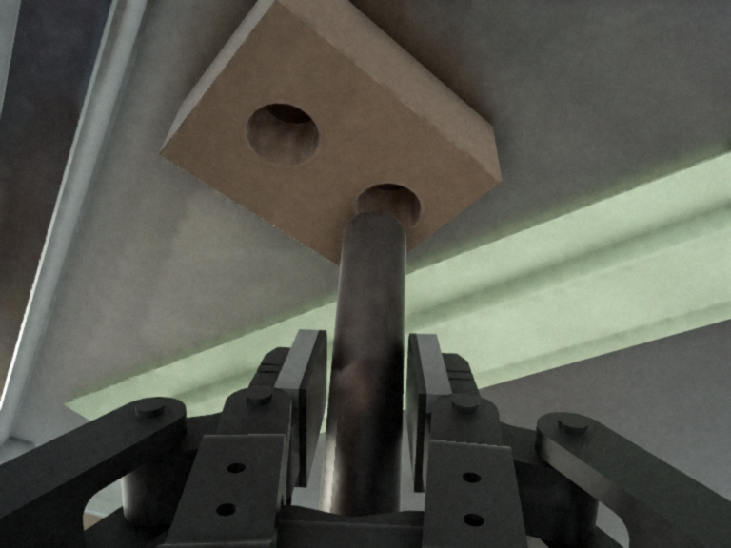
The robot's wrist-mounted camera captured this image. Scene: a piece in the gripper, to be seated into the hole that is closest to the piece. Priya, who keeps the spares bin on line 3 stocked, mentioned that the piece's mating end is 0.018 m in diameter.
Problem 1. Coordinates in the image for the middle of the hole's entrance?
(388, 209)

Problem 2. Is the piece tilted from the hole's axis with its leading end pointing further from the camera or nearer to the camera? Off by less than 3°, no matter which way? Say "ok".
Nearer

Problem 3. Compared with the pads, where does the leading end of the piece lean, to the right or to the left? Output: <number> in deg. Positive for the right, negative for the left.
1

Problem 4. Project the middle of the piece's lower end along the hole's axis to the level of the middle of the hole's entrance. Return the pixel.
(375, 215)

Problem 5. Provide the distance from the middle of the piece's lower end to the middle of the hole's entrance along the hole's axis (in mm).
5 mm

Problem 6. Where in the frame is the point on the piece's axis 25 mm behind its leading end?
(370, 305)

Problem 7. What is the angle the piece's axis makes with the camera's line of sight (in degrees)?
58°

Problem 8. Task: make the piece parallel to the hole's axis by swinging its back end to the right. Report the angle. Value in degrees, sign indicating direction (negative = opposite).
0

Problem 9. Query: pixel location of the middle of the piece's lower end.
(374, 225)

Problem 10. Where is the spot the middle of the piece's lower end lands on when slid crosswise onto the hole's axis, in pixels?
(387, 220)

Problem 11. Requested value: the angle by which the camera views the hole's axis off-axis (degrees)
40°

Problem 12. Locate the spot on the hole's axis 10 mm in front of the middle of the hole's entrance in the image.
(387, 233)

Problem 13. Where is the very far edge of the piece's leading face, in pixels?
(374, 240)

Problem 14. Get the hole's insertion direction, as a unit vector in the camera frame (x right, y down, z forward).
[0.05, -0.72, 0.69]

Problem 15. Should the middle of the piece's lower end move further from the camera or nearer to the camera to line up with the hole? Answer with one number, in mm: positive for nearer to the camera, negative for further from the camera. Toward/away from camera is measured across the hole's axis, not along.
2

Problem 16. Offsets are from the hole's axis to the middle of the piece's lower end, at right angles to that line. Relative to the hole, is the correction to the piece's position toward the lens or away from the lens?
Toward the lens
